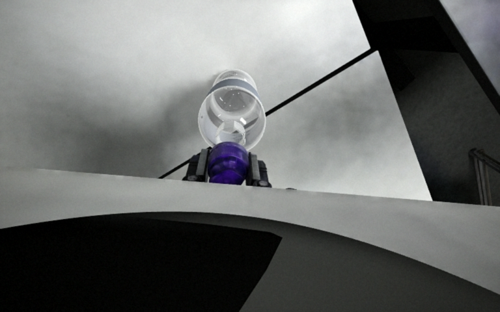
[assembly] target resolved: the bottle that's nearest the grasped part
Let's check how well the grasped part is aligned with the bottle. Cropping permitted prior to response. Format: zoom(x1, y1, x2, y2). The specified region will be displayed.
zoom(180, 100, 280, 200)
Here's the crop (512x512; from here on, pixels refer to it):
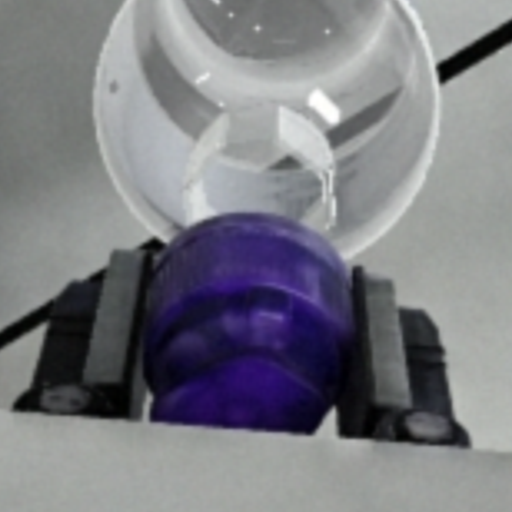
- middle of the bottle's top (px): [257, 210]
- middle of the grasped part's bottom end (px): [250, 297]
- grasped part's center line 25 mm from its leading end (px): [244, 406]
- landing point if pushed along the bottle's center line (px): [256, 234]
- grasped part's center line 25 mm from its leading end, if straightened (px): [243, 376]
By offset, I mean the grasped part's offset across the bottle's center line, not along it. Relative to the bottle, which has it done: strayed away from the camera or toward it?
away
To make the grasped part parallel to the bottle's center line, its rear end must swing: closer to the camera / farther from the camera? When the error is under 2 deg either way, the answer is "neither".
closer
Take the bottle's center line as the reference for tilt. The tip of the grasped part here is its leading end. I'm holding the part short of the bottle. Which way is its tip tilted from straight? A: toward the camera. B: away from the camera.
A
